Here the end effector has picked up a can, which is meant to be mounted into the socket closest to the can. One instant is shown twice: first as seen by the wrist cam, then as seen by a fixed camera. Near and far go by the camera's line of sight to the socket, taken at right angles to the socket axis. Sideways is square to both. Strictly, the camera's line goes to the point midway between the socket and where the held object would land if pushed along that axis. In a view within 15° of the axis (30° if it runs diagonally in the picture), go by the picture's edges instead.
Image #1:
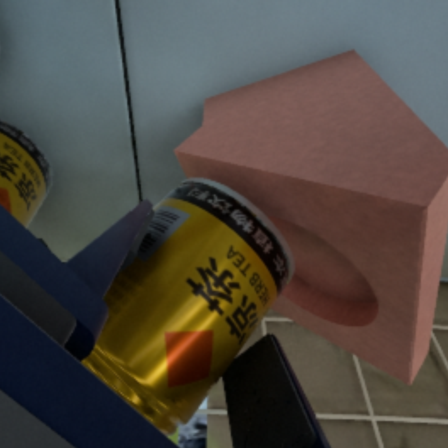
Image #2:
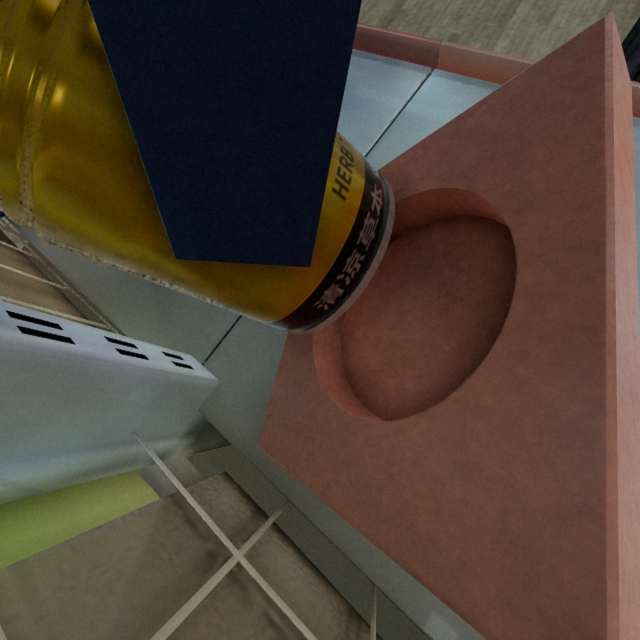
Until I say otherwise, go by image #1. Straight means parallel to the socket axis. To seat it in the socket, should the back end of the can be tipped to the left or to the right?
left
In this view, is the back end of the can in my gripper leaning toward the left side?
No
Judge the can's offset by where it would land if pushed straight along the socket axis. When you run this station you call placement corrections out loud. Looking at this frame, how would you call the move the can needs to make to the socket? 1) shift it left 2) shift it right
2
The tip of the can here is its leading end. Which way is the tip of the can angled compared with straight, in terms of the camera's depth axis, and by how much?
Away from the camera, 2°
